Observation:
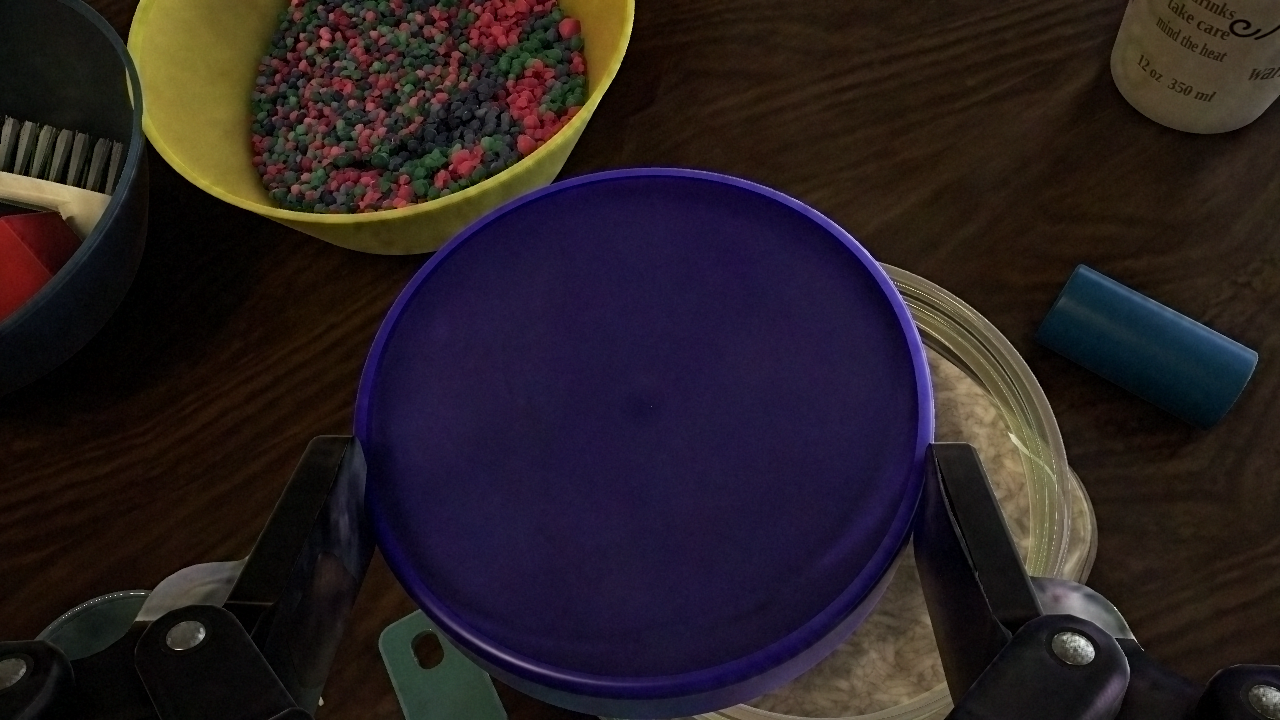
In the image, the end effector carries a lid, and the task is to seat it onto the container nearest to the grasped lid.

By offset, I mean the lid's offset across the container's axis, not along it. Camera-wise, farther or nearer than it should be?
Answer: Farther
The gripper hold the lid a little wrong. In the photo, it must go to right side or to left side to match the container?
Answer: Right side
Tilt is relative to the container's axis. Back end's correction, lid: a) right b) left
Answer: a
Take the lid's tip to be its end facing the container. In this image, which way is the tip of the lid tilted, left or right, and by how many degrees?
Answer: Right, 1.5 degrees
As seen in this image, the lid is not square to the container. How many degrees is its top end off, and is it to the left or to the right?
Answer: 1.5 degrees, to the left
